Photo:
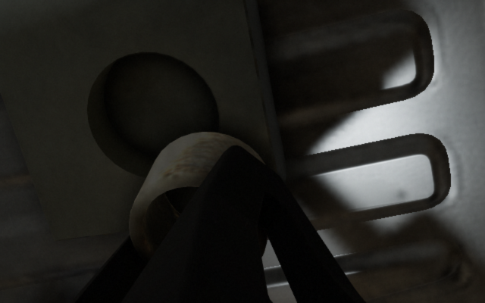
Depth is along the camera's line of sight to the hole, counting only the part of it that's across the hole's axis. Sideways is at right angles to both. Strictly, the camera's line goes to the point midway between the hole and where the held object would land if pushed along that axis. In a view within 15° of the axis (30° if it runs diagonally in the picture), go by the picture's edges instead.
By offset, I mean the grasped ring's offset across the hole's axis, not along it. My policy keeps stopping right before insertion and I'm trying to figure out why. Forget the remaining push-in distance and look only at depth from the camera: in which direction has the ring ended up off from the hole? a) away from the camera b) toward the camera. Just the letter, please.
a
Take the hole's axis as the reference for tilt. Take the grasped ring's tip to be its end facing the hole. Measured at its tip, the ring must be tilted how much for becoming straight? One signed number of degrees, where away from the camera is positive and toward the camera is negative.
+5.8°
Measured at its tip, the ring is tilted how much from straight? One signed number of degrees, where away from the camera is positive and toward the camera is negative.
-5.8°
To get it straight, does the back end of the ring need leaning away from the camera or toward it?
Toward the camera
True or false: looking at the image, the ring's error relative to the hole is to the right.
True
